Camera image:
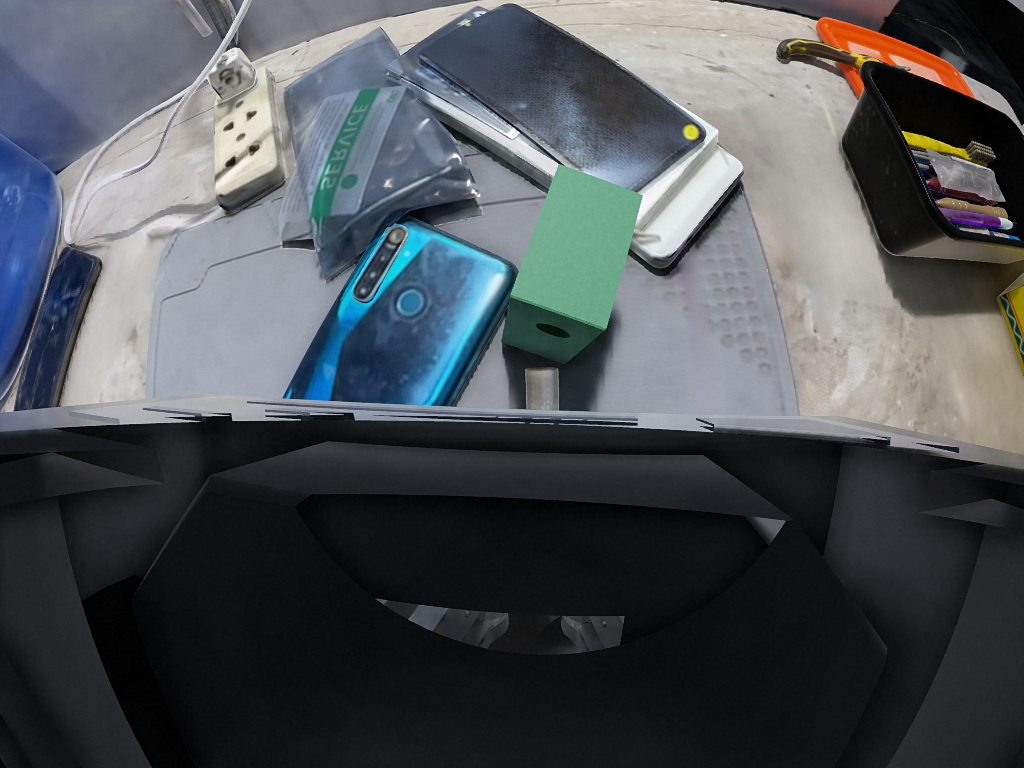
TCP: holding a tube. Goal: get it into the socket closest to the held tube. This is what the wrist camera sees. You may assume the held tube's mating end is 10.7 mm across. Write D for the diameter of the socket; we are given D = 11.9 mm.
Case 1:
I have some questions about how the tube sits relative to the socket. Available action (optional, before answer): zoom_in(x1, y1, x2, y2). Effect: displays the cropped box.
zoom_in(480, 310, 620, 450)
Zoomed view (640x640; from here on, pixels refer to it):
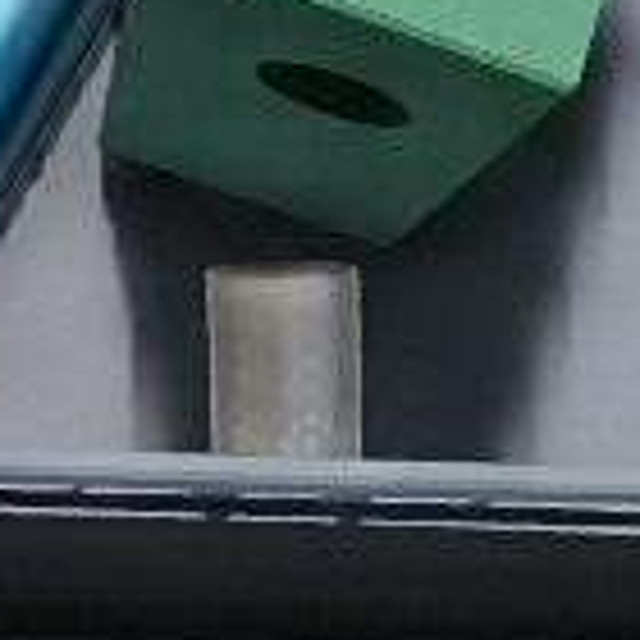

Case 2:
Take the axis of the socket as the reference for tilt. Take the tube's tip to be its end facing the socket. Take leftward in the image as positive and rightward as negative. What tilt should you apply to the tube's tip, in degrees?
-19.6°

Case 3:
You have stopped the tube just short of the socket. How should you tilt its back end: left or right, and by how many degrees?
Left, 19.6°

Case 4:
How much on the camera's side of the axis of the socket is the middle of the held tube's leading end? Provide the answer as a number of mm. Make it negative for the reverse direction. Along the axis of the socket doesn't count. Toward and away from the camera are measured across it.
-0.3

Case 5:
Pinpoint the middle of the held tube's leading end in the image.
(282, 270)

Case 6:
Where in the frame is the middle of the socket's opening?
(333, 94)

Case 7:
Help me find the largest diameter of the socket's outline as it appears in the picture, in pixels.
165 px

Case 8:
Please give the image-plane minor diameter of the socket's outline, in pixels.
43 px

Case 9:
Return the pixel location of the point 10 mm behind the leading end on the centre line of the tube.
(286, 409)

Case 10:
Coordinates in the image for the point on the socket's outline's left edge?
(254, 69)

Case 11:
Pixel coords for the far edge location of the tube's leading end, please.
(278, 278)

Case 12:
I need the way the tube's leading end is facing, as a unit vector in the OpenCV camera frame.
[-0.02, -1.00, 0.08]

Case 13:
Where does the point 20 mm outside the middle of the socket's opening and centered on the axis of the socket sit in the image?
(247, 353)

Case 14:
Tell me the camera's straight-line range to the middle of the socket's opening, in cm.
15.0 cm

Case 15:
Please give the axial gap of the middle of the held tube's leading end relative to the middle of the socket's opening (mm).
13.4 mm

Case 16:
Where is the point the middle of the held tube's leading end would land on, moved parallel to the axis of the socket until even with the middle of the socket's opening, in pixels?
(339, 98)

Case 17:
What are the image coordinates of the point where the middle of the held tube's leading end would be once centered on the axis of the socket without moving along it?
(276, 267)
